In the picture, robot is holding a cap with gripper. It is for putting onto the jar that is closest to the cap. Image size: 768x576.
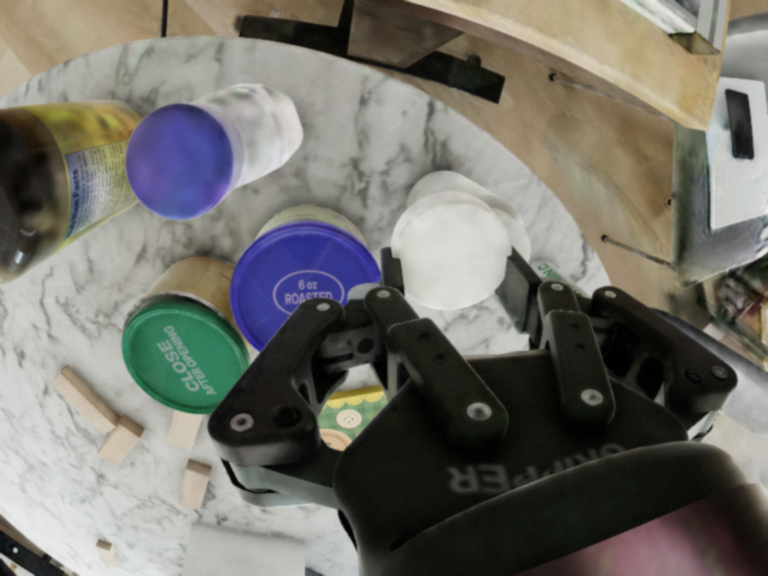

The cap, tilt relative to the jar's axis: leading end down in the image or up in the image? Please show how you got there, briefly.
Leading end at (447, 245)
10 mm back along its center line: (452, 255)
If it were straight, that would be at (454, 253)
The difference has a component of 1.5 px down in the image
At about 2.39 px/mm, that's 1.5 / 2.39 = 0.6 mm
Its tail end leans asin(0.6 / 10) = 3° that way, so its leading end points up in the image
Answer: up
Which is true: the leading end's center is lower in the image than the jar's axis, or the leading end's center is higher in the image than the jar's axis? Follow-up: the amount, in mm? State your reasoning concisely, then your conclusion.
Leading end at (447, 245), jar at (492, 256)
Gap along the axis ≈ 12.8 mm
Pushed straight on, it lands at (440, 235)
Its miss has a component of 21.4 px up in the image
Scale that way ≈ 2.08 px/mm
Offset = 21.4 / 2.08 = 10.3 mm
Answer: 10.3 mm higher
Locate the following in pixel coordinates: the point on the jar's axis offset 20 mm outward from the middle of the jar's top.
(508, 272)
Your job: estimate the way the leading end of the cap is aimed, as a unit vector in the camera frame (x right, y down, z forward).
[-0.04, -0.48, 0.87]
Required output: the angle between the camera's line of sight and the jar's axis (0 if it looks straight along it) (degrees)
30
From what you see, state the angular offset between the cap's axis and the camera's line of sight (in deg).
25
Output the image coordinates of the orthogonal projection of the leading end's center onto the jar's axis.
(502, 266)
